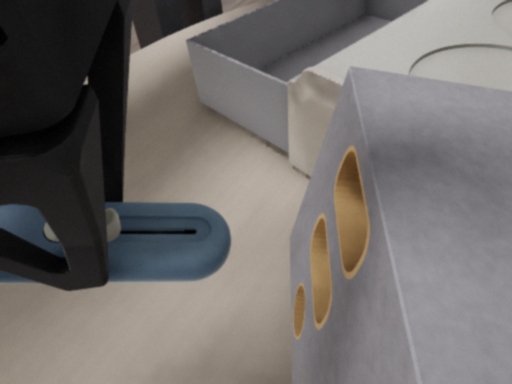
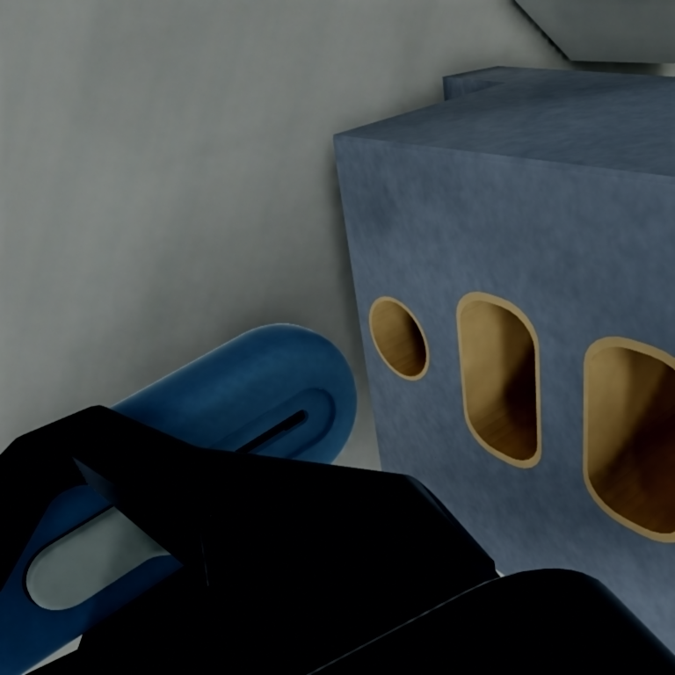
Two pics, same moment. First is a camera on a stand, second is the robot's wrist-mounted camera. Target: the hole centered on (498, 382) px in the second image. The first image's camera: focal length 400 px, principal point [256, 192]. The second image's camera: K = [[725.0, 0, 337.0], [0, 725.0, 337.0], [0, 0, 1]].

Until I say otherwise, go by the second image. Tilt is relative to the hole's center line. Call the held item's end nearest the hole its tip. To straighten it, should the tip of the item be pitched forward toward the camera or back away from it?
The tip should be pitched back away from the camera.
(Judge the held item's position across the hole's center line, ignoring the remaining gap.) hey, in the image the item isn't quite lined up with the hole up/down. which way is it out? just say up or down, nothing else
up
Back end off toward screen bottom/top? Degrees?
Toward screen bottom, 4°
